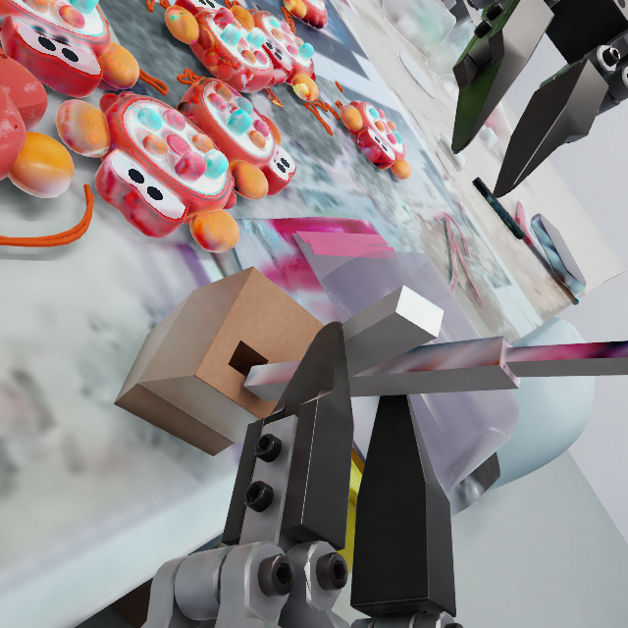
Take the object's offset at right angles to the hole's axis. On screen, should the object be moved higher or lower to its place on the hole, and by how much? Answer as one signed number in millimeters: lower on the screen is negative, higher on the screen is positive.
+8 mm
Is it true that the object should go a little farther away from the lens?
No
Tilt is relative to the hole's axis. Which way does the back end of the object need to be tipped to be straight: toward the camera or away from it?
The back end needs to be tipped toward the camera.
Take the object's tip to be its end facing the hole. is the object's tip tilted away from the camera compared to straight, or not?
no
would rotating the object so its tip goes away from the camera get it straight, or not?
yes
